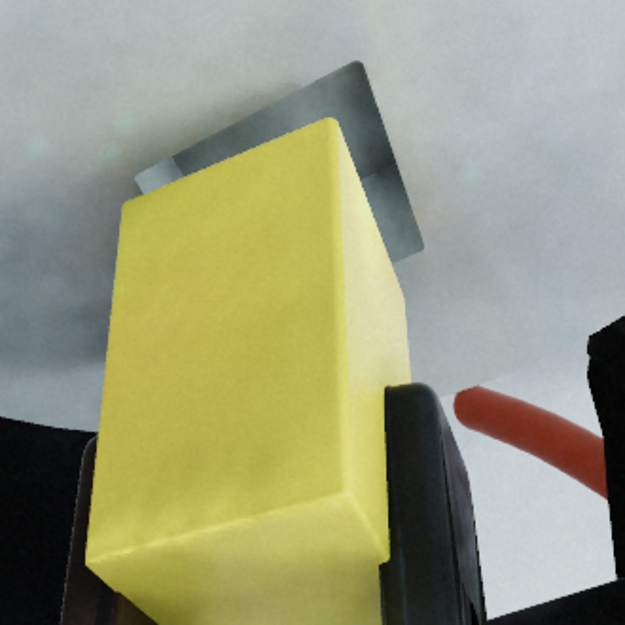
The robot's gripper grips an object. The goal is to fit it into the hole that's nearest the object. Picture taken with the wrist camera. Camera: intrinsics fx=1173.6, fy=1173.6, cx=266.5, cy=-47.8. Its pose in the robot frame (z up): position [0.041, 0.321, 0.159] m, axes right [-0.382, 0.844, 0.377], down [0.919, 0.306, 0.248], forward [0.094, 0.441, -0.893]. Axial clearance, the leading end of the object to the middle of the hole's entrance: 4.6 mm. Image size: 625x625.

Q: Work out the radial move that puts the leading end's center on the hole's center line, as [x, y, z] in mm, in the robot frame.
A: [-1.4, 2.2, 0.9]
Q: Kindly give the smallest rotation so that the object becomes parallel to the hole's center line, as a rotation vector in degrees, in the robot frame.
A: [-4, -4, 3]
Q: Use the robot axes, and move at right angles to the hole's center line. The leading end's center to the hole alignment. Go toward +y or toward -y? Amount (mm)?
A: +y, 2.2 mm
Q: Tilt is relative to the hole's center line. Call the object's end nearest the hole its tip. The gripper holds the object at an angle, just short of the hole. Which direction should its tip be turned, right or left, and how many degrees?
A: Left, 6 degrees
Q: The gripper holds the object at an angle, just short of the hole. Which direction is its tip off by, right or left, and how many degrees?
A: Right, 6 degrees
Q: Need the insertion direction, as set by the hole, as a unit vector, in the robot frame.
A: [-0.53, 0.00, -0.85]
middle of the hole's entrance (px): (288, 214)
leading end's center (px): (270, 251)
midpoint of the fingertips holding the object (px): (280, 455)
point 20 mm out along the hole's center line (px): (312, 371)
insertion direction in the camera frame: [-0.12, -0.70, 0.71]
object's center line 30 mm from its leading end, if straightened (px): (306, 513)
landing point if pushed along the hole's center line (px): (265, 218)
